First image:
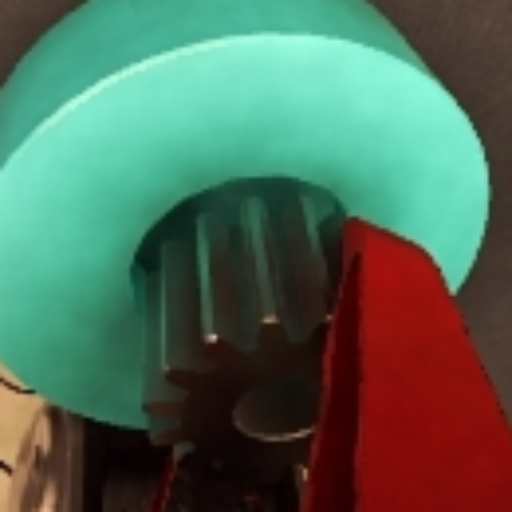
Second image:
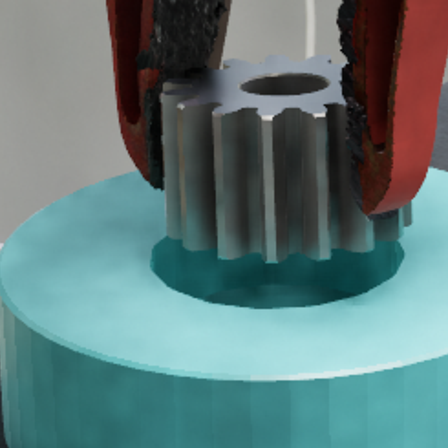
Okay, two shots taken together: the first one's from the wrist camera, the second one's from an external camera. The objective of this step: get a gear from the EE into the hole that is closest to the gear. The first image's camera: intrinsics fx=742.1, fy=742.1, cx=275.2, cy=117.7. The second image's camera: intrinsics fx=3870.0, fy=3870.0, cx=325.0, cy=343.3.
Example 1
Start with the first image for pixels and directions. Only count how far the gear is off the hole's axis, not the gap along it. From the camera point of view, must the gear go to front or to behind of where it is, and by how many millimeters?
To behind, 2 mm

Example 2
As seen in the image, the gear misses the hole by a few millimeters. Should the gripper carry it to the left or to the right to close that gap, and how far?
To the left, 2 mm

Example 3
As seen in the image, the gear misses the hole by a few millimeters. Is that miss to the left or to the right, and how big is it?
To the right, 2 mm

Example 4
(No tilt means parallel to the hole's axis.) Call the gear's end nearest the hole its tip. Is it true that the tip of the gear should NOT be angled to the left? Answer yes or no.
no

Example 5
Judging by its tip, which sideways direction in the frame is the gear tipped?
Right

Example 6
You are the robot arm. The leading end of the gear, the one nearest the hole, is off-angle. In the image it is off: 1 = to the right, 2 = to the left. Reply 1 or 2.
1
